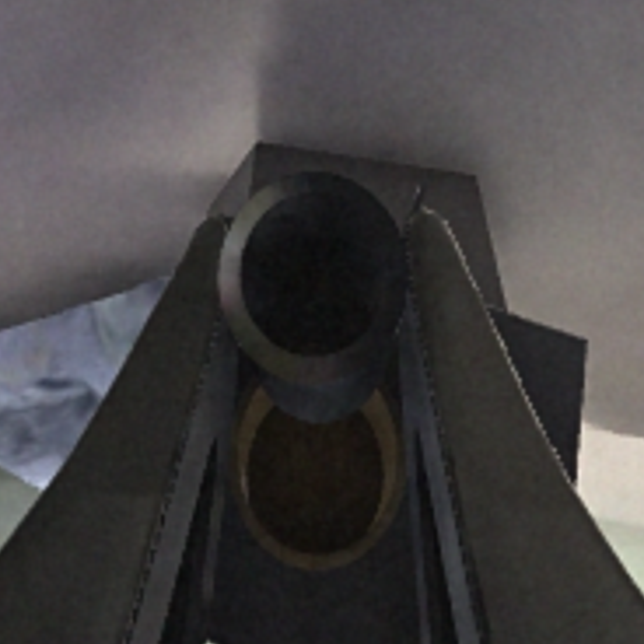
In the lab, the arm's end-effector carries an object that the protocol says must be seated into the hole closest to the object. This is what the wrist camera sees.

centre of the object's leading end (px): (319, 335)
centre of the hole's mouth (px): (317, 448)
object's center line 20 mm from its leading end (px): (316, 303)
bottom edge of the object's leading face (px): (319, 422)
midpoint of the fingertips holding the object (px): (319, 249)
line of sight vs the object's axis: 9°
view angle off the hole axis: 7°
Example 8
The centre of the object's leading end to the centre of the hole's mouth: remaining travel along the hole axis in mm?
Unclear when looking along the axis: about 0 to 6 mm. A look from the side would help.
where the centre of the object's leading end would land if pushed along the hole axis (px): (319, 338)
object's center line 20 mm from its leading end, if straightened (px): (323, 291)
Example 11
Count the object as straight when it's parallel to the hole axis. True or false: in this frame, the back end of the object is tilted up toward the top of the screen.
False
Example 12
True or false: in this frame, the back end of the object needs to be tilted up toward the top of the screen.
True
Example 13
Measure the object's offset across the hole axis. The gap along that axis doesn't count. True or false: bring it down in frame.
True
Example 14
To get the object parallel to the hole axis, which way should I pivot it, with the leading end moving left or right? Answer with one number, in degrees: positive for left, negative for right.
+2
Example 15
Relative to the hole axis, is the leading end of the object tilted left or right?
right
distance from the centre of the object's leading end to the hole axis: 11.3 mm
